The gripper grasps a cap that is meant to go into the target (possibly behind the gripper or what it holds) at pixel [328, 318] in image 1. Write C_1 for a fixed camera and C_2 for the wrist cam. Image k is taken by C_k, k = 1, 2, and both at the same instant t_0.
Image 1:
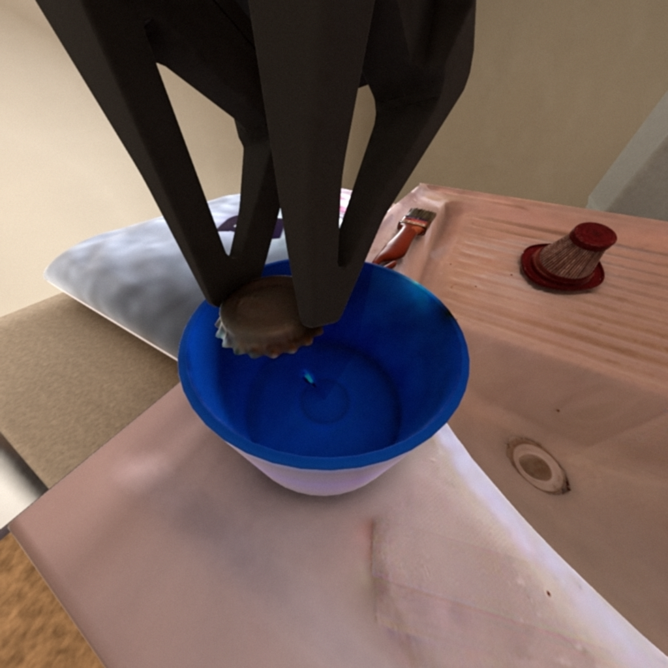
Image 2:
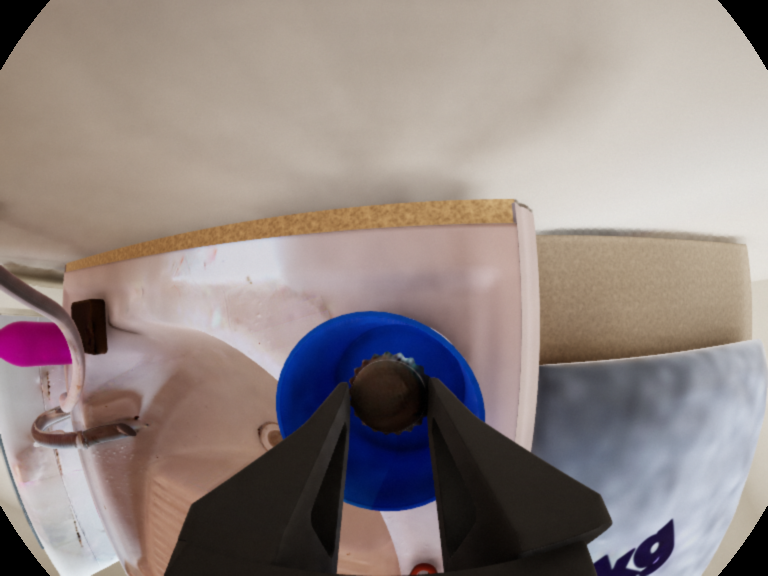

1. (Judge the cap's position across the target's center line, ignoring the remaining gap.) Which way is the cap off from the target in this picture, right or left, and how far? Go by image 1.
Left, 17 mm
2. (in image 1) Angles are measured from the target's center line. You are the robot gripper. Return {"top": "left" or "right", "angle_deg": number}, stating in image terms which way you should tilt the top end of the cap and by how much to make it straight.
{"top": "right", "angle_deg": 3}
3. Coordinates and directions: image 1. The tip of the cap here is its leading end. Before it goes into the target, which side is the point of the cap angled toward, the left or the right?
It's angled toward the right.
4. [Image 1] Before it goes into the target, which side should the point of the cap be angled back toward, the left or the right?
It should be angled back toward the left.
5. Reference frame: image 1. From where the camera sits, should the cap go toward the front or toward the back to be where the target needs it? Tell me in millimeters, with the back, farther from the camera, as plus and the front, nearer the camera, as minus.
+6 mm
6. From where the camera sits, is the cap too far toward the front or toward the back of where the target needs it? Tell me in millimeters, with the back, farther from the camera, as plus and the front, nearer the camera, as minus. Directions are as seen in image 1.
-6 mm
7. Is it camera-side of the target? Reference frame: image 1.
Yes.
